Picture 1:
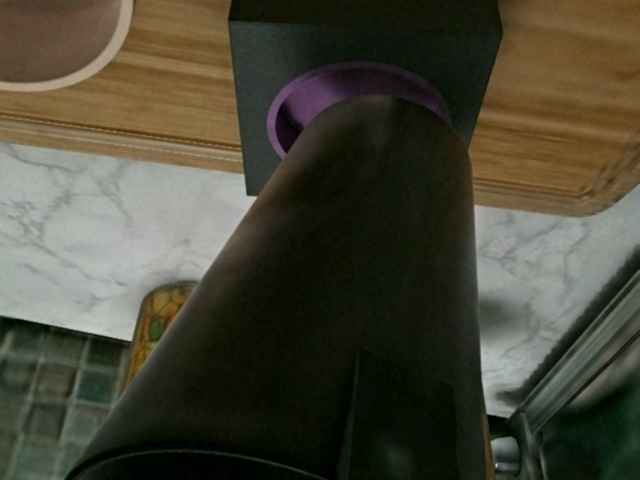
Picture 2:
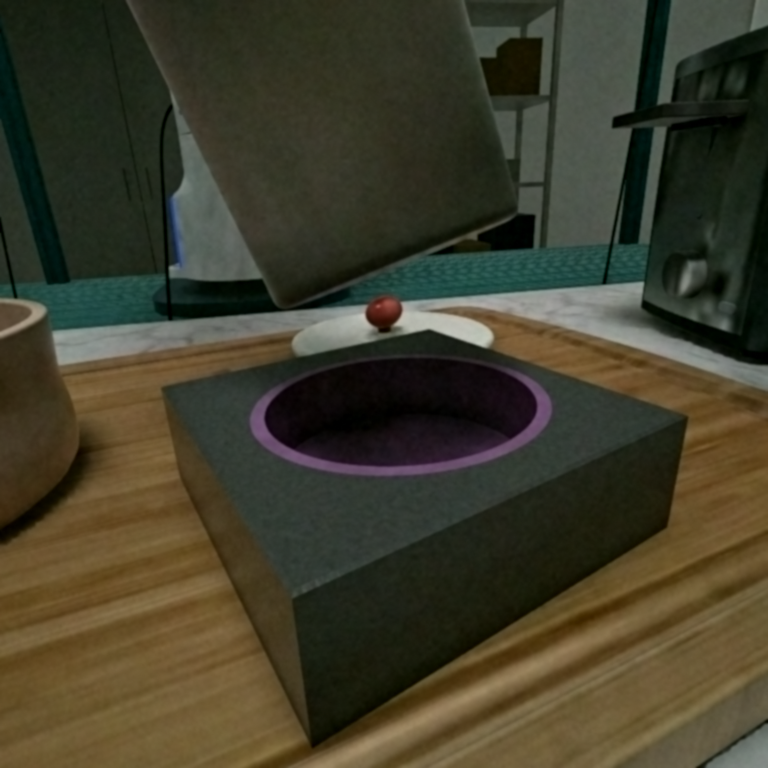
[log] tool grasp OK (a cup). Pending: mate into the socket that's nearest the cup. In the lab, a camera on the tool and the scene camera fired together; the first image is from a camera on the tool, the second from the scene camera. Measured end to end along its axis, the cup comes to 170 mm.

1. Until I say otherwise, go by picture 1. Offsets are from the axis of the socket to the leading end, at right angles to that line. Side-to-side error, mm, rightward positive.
9.7 mm
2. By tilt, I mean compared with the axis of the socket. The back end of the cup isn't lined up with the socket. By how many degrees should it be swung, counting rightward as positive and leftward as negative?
+9°
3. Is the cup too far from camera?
No
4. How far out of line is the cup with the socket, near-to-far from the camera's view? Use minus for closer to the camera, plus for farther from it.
-11.6 mm
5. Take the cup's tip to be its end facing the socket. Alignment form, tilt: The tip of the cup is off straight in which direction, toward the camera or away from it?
The tip is off straight by 19° away from the camera.
